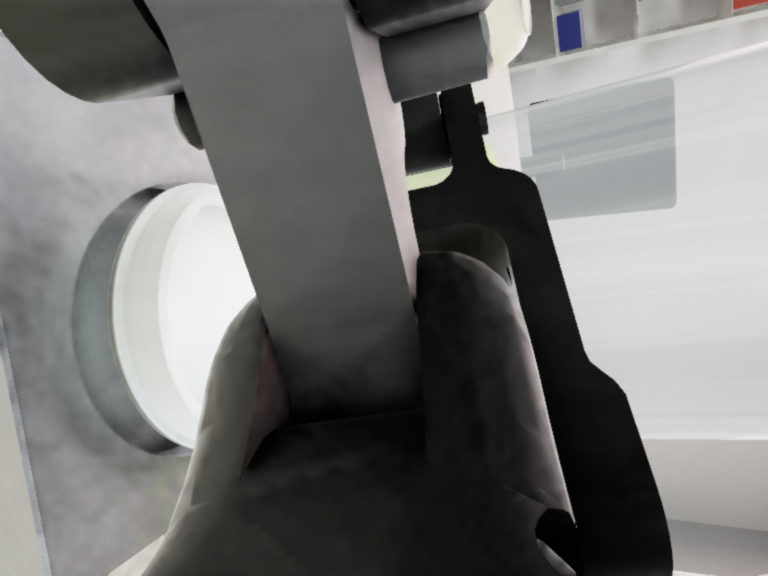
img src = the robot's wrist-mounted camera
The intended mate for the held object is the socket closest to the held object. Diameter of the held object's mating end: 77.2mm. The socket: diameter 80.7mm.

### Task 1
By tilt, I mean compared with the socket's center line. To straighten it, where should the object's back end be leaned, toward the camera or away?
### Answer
It should be leaned toward the camera.
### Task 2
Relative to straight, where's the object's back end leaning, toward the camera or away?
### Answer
It's leaning away from the camera.
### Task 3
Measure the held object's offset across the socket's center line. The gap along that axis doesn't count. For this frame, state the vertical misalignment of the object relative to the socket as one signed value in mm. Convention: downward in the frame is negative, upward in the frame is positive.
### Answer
+1 mm
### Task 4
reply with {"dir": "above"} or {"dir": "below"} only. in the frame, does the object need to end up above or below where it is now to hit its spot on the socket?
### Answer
{"dir": "below"}
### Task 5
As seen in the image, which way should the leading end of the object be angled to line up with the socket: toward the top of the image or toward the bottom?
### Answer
top
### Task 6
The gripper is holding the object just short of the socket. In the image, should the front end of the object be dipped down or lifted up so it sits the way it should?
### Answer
up
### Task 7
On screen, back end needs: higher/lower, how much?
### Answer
Lower, 3°
